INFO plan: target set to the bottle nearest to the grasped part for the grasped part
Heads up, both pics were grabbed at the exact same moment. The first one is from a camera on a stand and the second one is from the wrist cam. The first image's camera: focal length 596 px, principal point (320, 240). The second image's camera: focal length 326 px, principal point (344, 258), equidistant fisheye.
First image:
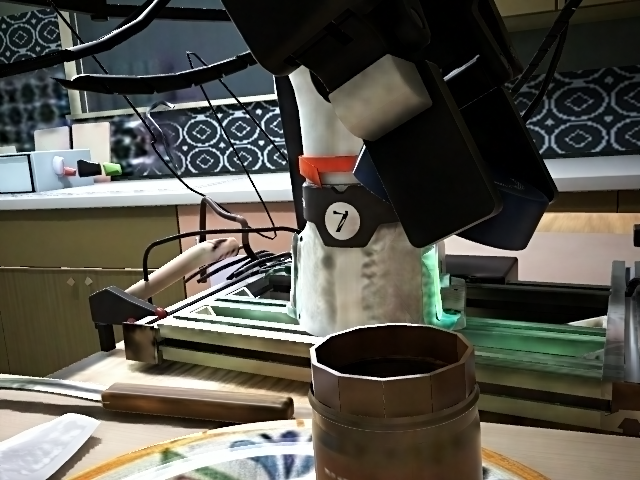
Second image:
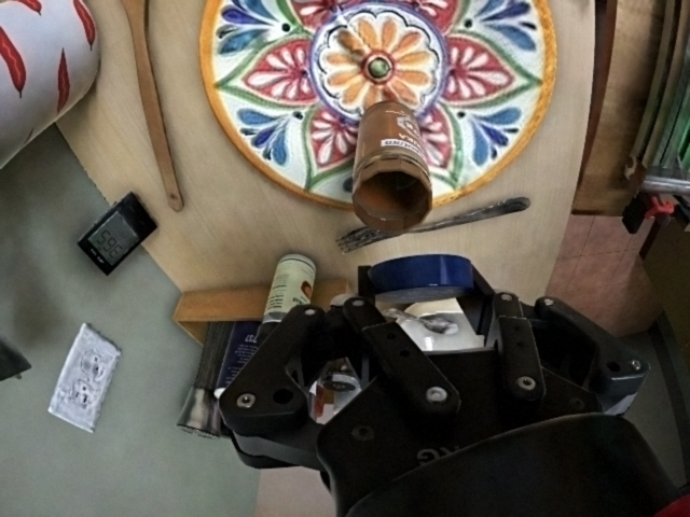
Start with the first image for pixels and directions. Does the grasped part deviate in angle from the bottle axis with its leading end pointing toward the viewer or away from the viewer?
Away

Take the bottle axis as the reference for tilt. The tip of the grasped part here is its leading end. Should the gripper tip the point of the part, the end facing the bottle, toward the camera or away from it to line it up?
Toward the camera

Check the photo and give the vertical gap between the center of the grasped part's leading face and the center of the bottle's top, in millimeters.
37

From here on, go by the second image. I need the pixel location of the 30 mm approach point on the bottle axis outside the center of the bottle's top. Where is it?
(394, 242)

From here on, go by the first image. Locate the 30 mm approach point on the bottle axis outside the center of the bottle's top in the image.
(384, 239)

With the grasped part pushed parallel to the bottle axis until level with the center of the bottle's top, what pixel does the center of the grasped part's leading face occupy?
(442, 336)

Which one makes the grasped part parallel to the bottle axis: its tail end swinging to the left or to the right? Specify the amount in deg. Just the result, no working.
26° left

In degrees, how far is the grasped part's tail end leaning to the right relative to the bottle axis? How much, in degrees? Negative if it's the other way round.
26

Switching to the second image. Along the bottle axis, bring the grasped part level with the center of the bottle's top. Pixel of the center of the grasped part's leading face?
(414, 218)

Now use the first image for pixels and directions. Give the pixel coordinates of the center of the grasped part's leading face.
(438, 205)

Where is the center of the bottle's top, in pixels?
(389, 346)

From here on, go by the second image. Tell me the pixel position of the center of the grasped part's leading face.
(419, 268)

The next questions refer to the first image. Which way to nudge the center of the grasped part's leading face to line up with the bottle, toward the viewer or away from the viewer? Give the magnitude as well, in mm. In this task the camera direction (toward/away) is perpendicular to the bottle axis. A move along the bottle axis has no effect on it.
8 mm toward

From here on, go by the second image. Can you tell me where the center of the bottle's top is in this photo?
(392, 203)

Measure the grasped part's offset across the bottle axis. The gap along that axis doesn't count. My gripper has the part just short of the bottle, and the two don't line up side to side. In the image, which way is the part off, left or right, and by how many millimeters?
Right, 12 mm

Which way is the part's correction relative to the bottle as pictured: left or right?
Left
